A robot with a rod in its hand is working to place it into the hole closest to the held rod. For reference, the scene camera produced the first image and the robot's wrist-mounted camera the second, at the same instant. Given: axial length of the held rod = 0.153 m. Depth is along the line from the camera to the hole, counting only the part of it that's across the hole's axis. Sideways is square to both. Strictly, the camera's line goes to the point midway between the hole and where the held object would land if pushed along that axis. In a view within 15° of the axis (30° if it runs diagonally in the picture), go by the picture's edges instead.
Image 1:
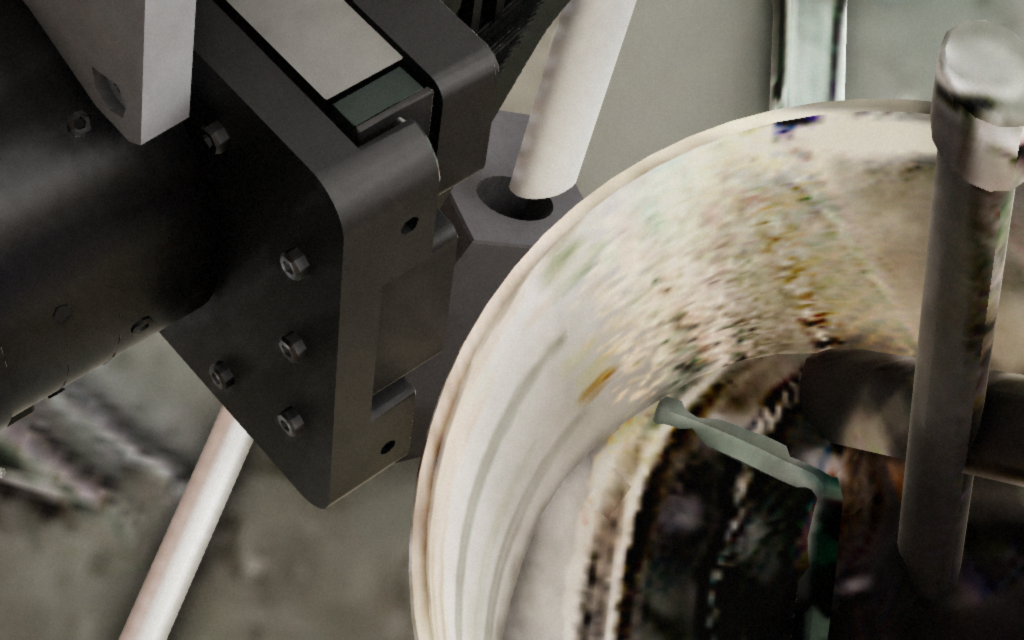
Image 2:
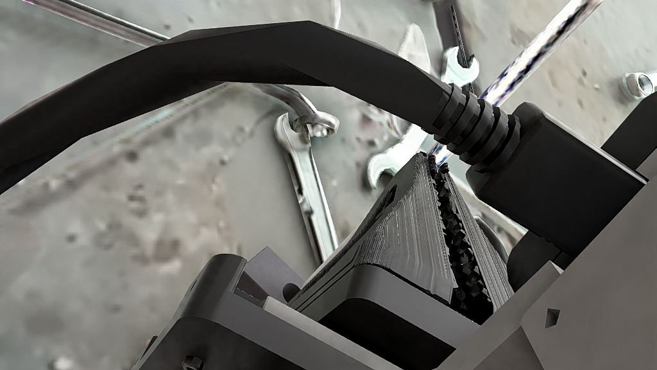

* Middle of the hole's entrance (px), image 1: (515, 198)
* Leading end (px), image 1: (542, 186)
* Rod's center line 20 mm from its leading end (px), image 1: (568, 103)
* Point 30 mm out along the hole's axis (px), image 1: (607, 78)
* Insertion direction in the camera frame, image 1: [-0.51, 0.64, 0.57]
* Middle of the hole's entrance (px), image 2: (293, 294)
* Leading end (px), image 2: (308, 289)
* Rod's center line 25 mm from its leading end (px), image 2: (338, 258)
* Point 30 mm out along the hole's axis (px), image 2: (338, 247)
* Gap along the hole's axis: 6.6 mm
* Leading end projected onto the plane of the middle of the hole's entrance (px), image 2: (298, 299)
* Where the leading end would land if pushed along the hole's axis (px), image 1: (522, 211)

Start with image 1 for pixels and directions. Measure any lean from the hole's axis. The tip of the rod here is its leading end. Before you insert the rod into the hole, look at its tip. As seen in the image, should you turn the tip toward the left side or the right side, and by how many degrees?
The left side, 14 degrees

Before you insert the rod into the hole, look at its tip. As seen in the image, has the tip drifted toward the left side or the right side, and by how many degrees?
The right side, 14 degrees

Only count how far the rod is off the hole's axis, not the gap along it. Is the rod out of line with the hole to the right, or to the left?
right

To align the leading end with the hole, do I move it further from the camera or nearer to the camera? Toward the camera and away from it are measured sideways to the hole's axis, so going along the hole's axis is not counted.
Further

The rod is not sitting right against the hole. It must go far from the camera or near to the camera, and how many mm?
Far from the camera, by 2.1 mm.

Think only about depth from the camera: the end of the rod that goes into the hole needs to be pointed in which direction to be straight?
Toward the camera

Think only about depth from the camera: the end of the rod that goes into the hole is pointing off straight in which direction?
Away from the camera

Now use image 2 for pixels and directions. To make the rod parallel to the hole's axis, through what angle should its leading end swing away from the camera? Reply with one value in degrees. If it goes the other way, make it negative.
-20

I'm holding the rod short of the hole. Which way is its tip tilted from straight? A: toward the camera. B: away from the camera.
B
